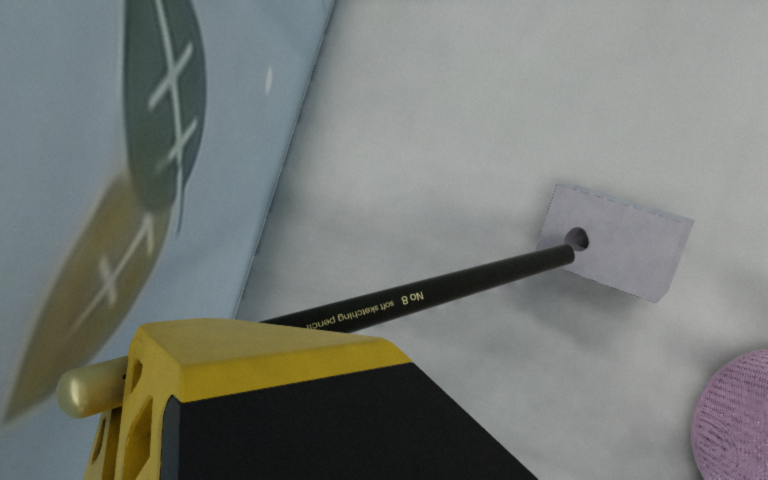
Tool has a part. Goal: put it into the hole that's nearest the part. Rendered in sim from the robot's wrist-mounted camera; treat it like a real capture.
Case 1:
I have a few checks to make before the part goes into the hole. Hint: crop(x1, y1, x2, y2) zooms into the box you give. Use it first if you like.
crop(540, 180, 640, 280)
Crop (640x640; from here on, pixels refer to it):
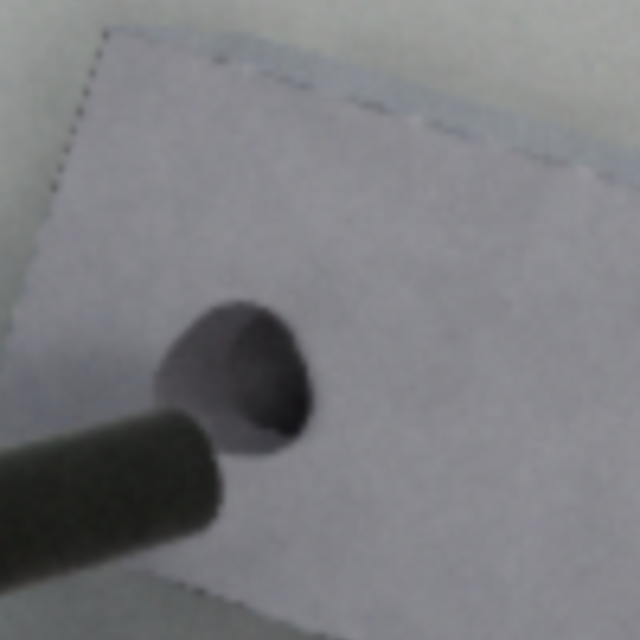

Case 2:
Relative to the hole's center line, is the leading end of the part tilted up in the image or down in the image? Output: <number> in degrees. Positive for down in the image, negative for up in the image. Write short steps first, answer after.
Leading end at (160, 475)
10 mm back along its center line: (78, 499)
If it were straight, that would be at (110, 489)
The difference has a component of 11.1 px down in the image
At about 19.34 px/mm, that's 11.1 / 19.34 = 0.6 mm
Its rear end leans asin(0.6 / 10) = 3° that way, so its leading end points up in the image
So: -3

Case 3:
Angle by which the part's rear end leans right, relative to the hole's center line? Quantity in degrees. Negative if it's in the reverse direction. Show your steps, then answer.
Leading end at (160, 475)
10 mm back along its center line: (78, 499)
If it were straight, that would be at (110, 489)
The difference has a component of 32.4 px left
At about 19.35 px/mm, that's 32.4 / 19.35 = 1.7 mm
Its rear end leans asin(1.7 / 10) = 10° that way, so its leading end points right
So: -10

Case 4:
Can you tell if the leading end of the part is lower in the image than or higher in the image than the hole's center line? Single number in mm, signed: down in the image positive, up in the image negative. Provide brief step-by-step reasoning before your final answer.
Leading end at (160, 475), hole at (234, 383)
Gap along the axis ≈ 28.9 mm
Pushed straight in, it lands at (287, 440)
Its miss has a component of 55.5 px down in the image
Scale that way ≈ 16.75 px/mm
Offset = 55.5 / 16.75 = 3.3 mm
So: 3.3
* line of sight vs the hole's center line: 14 degrees
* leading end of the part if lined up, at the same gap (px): (102, 411)
